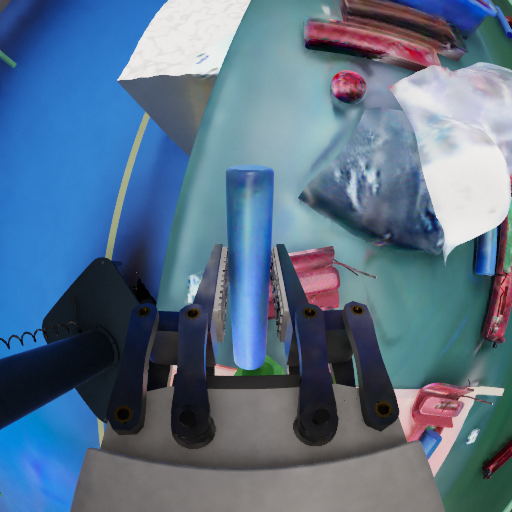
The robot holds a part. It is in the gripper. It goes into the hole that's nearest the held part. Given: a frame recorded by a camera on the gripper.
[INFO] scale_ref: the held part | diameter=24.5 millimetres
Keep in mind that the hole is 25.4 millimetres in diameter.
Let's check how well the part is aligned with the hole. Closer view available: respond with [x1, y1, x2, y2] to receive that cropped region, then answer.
[170, 260, 330, 420]
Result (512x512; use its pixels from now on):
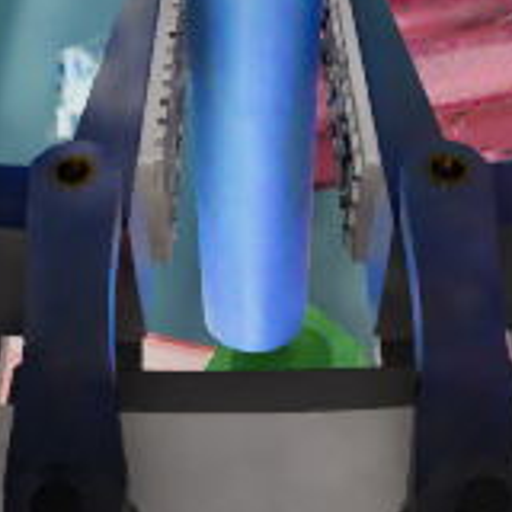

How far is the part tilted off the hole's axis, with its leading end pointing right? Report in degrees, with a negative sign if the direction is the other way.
-9

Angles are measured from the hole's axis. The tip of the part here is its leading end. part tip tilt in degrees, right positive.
-9

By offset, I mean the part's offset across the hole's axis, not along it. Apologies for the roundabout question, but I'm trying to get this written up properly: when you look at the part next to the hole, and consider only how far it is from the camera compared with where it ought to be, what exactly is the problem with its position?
It's too far from the camera

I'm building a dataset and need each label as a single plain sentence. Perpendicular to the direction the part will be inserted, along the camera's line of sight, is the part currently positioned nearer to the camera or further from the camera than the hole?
It is positioned further from the camera.

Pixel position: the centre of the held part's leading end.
(255, 317)

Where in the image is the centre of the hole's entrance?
(281, 363)

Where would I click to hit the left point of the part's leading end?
(206, 324)

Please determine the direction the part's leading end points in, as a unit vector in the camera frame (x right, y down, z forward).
[-0.01, 0.88, 0.47]

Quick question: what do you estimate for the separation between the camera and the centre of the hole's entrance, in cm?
20.6 cm

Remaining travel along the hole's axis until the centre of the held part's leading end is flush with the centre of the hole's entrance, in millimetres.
6.1 mm

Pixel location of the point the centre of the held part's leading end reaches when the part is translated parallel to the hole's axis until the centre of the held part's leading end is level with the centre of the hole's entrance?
(259, 332)
